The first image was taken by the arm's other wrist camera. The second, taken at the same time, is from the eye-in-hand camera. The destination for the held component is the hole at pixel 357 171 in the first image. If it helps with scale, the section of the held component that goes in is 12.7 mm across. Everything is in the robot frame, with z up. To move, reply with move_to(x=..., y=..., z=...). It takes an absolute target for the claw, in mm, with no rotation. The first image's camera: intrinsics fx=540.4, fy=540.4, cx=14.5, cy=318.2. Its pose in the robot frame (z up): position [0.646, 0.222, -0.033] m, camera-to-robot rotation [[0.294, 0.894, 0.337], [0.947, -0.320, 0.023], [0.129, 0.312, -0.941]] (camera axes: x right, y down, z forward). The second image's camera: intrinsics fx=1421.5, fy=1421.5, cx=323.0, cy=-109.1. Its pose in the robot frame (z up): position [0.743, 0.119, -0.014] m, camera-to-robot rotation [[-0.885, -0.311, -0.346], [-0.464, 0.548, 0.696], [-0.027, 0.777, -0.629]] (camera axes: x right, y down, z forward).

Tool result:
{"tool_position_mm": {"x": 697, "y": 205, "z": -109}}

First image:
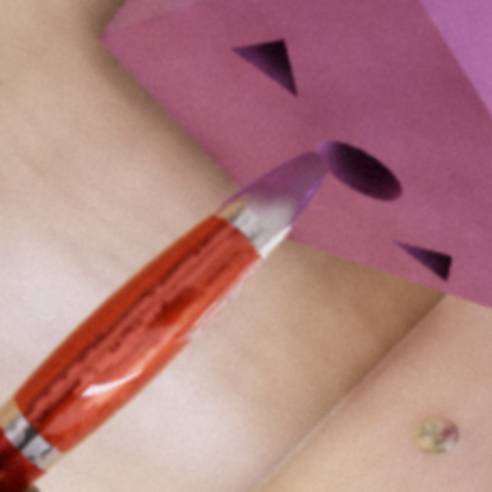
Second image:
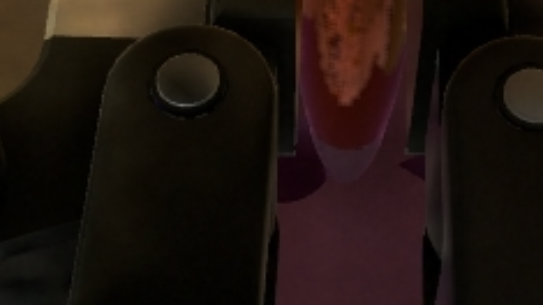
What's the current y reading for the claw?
205 mm

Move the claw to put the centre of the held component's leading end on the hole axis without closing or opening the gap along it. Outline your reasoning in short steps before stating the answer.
Now at {"x": 697, "y": 205, "z": -109}
Move by {"x": 7, "y": 5, "z": -5}
x: 697 + 7 = 704
y: 205 + 5 = 210
z: -109 - 5 = -114
Answer: move_to(x=704, y=210, z=-114)

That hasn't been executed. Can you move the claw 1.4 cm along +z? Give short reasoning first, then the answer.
Now at {"x": 697, "y": 205, "z": -109}
Move by {"x": 0, "y": 0, "z": 14}
x: 697 + 0 = 697
y: 205 + 0 = 205
z: -109 + 14 = -95
Answer: move_to(x=697, y=205, z=-95)
